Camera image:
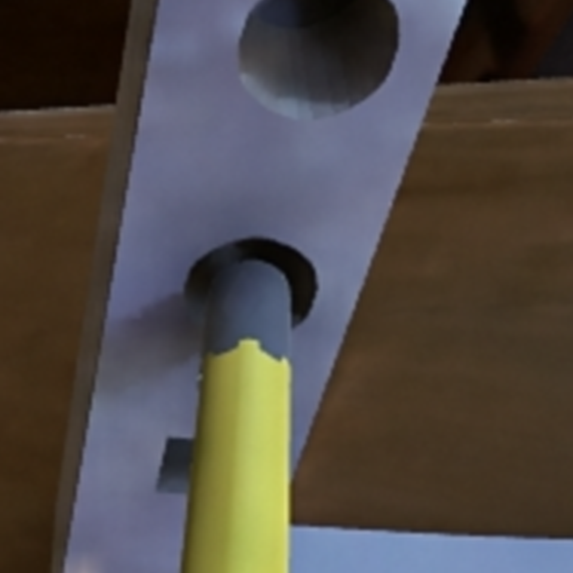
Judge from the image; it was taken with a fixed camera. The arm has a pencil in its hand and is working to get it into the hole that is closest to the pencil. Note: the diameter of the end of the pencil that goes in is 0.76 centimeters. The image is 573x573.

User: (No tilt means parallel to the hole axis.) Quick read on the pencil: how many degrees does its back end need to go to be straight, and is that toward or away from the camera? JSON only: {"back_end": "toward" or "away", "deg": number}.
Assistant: {"back_end": "away", "deg": 10}

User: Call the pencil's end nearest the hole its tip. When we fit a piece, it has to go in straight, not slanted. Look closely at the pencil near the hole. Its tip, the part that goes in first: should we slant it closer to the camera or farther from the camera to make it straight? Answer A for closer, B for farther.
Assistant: A

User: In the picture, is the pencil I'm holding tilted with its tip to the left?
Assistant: No

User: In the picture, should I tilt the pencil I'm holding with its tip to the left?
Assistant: Yes

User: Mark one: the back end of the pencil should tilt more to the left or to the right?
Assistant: right
